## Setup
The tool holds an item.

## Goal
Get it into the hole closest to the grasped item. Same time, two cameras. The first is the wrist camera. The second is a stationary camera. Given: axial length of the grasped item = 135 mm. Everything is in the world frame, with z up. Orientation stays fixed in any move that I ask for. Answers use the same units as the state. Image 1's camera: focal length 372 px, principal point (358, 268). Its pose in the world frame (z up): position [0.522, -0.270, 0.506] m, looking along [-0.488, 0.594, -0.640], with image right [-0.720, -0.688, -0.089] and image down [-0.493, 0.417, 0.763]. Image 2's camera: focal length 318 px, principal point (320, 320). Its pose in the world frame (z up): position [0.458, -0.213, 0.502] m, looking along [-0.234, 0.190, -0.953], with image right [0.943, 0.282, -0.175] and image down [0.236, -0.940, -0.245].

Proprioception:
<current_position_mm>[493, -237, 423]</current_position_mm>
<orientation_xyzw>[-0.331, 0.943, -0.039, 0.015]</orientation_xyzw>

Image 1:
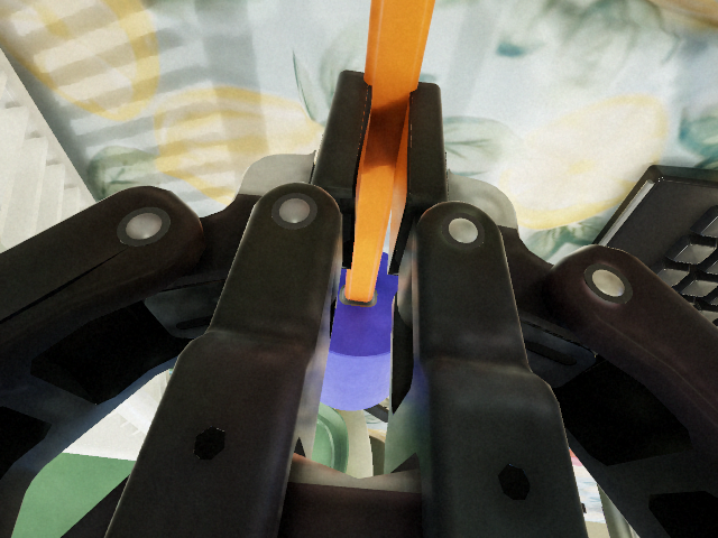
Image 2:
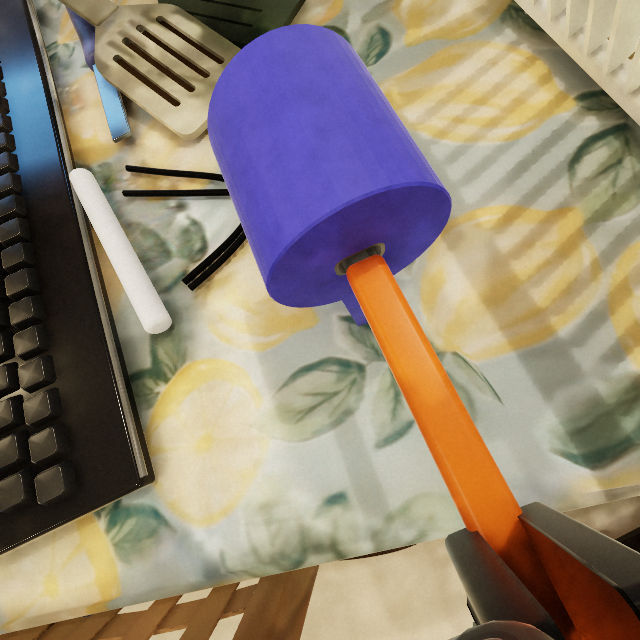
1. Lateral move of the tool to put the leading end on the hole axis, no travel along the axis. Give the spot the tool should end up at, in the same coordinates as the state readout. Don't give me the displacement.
[493, -237, 421]
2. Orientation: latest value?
[-0.331, 0.943, -0.039, 0.015]
